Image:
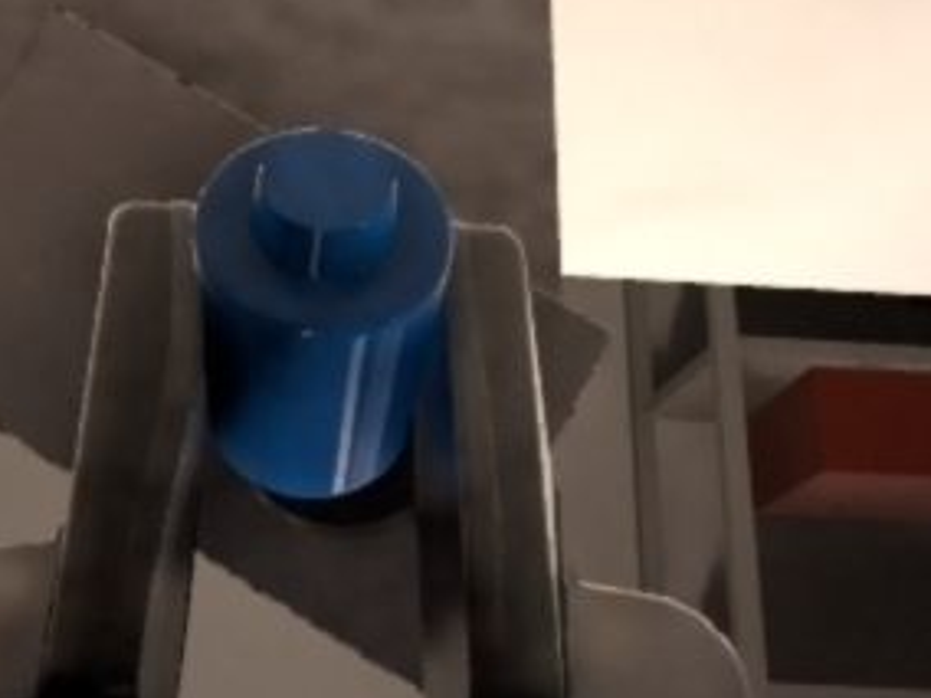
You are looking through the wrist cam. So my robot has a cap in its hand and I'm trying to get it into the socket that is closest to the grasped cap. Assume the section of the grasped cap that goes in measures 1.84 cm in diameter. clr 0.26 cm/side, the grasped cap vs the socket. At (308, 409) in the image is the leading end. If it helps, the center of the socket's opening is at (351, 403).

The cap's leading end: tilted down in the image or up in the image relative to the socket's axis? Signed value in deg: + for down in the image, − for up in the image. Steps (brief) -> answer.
Leading end at (308, 409)
20 mm back along its center line: (320, 255)
If it were straight, that would be at (315, 409)
The difference has a component of 155.7 px up in the image
At about 14.14 px/mm, that's 155.7 / 14.14 = 11.0 mm
Its back end leans asin(11.0 / 20) = 33° that way, so its leading end points down in the image
Answer: 33
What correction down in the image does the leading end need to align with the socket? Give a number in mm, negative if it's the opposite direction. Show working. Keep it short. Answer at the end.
Leading end at (308, 409), socket at (351, 403)
Gap along the axis ≈ 14.8 mm
Pushed straight in, it lands at (305, 410)
Its miss has a component of 6.8 px down in the image
Scale that way ≈ 11.35 px/mm
Offset = 6.8 / 11.35 = 0.6 mm
Answer: -0.6
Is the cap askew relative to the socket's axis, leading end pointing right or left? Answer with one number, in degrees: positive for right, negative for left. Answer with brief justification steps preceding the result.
Leading end at (308, 409)
20 mm back along its center line: (320, 255)
If it were straight, that would be at (315, 409)
The difference has a component of 6.9 px right
At about 13.83 px/mm, that's 6.9 / 13.83 = 0.5 mm
Its back end leans asin(0.5 / 20) = 1° that way, so its leading end points left
Answer: -1
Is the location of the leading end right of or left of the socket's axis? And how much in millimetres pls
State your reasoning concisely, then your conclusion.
Leading end at (308, 409), socket at (351, 403)
Gap along the axis ≈ 14.8 mm
Pushed straight in, it lands at (305, 410)
Its miss has a component of 46.1 px left
Scale that way ≈ 10.97 px/mm
Offset = 46.1 / 10.97 = 4.2 mm
Answer: 4.2 mm left
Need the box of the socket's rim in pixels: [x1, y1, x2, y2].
[222, 272, 479, 539]
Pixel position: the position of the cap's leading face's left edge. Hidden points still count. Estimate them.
(207, 408)
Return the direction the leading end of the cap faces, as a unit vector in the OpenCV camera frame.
[-0.04, 0.75, 0.66]
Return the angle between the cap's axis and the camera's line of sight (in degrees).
34
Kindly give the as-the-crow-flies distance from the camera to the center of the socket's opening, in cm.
15.4 cm
